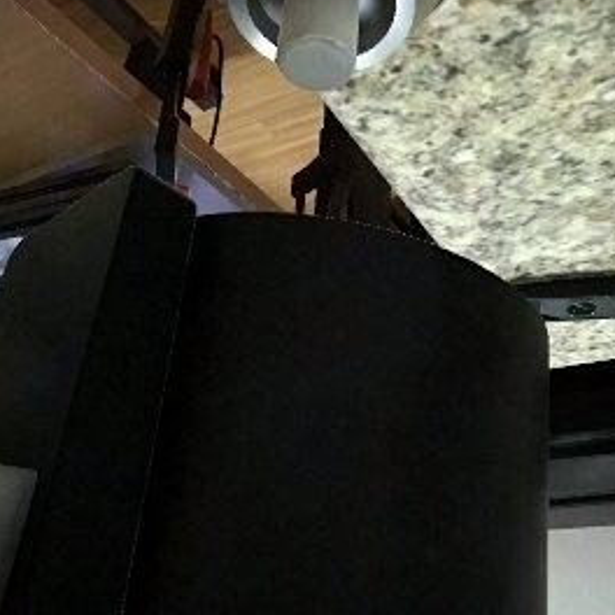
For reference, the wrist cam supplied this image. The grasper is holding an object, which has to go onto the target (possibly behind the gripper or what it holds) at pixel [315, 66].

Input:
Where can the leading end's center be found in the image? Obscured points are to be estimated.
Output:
(331, 325)

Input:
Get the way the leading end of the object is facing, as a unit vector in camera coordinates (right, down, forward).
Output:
[0.15, -0.82, 0.55]

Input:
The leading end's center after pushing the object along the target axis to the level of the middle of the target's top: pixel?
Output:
(344, 99)

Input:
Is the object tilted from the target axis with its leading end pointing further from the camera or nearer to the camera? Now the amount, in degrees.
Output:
nearer, 3°

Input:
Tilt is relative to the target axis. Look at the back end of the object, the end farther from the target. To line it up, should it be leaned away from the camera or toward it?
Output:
Toward it

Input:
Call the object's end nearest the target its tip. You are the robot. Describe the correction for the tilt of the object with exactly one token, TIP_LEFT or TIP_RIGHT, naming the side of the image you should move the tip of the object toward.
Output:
TIP_LEFT

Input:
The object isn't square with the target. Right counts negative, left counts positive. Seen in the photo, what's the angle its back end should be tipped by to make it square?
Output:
-7°

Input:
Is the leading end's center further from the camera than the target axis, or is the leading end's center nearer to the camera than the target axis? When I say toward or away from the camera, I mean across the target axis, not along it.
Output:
further

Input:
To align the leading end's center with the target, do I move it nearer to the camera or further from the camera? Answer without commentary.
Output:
nearer

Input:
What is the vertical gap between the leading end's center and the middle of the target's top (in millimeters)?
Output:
38 mm
